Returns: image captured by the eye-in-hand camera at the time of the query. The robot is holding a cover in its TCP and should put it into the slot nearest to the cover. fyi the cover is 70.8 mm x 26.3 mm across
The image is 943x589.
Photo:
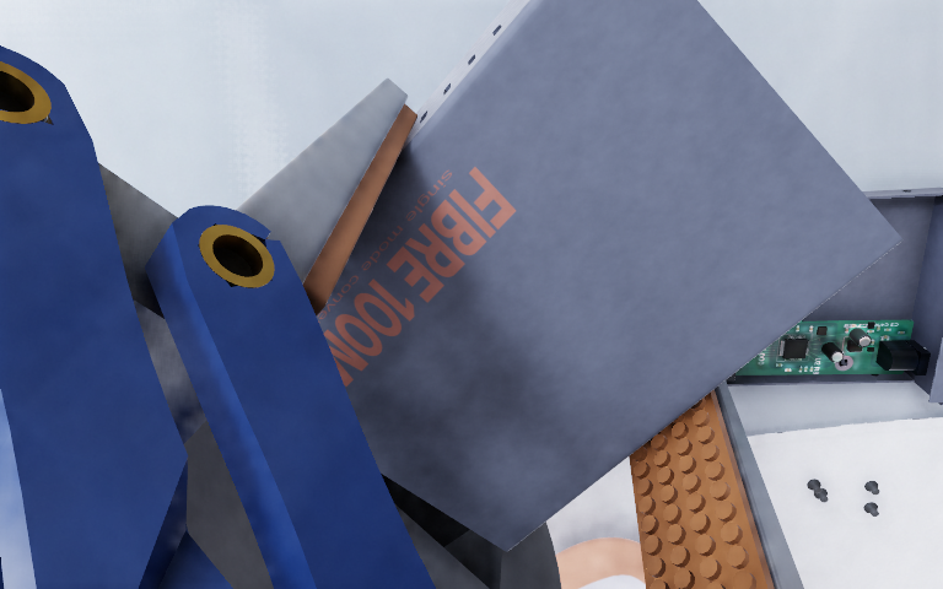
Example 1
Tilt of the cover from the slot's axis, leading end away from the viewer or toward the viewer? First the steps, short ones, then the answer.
Leading end at [383, 427]
50 mm back along its center line: [550, 265]
If it were straight, that would be at [566, 282]
The difference has a component of 1.4 px toward the viewer
At about 1.02 px/mm, that's 1.4 / 1.02 = 1.4 mm
Its rear end leans asin(1.4 / 50) = 2° that way, so its leading end points away from the viewer
Answer: Away

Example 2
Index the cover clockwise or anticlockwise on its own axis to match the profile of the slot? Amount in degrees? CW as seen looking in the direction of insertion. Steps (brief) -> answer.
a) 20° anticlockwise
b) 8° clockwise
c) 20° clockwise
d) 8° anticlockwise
Across its leading end, its midline runs from [240, 332] to [505, 507]
Matched to the slot, that would run from [249, 321] to [505, 523]
So it's rolled about 8° anticlockwise
Answer: b

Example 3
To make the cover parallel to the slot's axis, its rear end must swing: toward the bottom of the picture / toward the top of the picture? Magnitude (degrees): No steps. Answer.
5° down

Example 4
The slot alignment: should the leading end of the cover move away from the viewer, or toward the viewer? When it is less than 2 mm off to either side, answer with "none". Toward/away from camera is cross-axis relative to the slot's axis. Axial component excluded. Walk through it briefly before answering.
Leading end at [383, 427], slot at [396, 450]
Gap along the axis ≈ 9.9 mm
Pushed straight in, it lands at [352, 452]
Its miss has a component of 36.3 px toward the viewer
Scale that way ≈ 2.5 px/mm
Offset = 36.3 / 2.5 = 14.5 mm
Answer: Away
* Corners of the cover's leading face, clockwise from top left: [258, 301], [501, 467], [509, 554], [217, 370]
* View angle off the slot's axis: 58°
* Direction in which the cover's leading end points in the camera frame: [-0.67, 0.67, 0.32]
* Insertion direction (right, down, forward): [-0.73, 0.61, 0.31]
